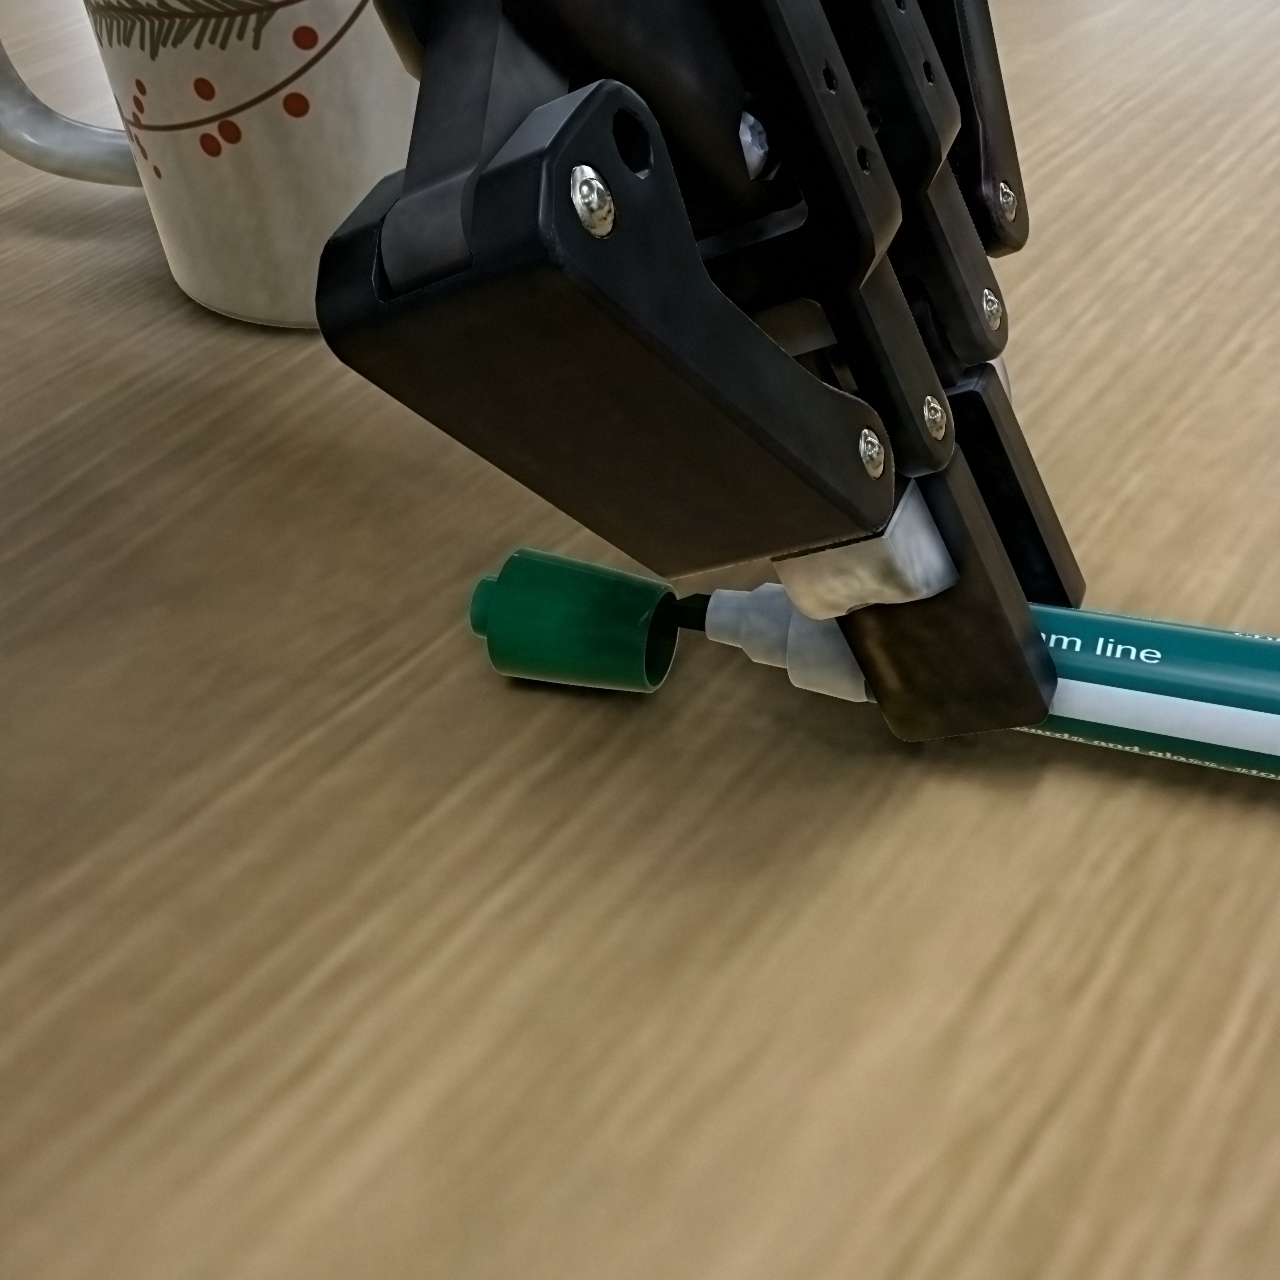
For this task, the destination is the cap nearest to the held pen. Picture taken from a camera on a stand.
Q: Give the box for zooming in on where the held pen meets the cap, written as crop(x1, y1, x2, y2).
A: crop(610, 410, 920, 720)
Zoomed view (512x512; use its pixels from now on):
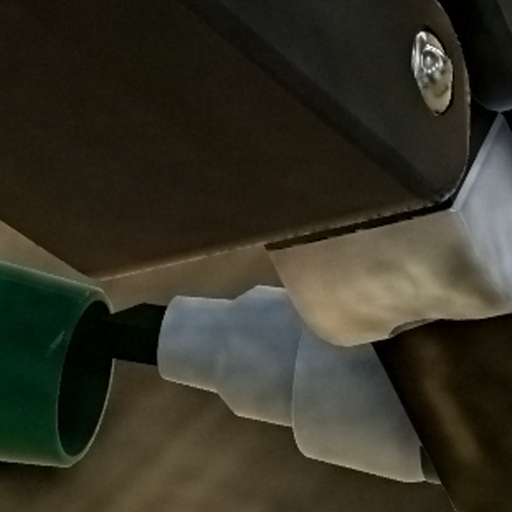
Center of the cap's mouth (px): (85, 378)
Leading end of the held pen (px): (102, 330)
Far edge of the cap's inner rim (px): (109, 381)
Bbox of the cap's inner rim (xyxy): [57, 300, 112, 455]
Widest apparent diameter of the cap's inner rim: 158 px
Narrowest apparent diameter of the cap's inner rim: 48 px
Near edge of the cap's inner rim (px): (61, 374)
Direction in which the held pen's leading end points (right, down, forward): [-0.93, -0.16, 0.33]
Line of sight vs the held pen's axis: 71°
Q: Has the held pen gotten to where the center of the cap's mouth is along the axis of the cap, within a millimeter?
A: Yes
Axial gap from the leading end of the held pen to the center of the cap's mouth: 0.2 mm
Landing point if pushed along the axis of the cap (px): (100, 330)
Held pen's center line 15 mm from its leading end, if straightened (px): (268, 361)
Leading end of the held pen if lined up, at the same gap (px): (87, 378)
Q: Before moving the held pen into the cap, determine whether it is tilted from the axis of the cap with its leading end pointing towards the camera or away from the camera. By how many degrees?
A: 1° away
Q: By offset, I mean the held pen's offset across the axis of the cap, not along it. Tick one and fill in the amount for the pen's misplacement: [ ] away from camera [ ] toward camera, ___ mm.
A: Away from camera, 1.6 mm
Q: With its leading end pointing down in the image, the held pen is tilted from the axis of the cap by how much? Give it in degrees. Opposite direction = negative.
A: 1
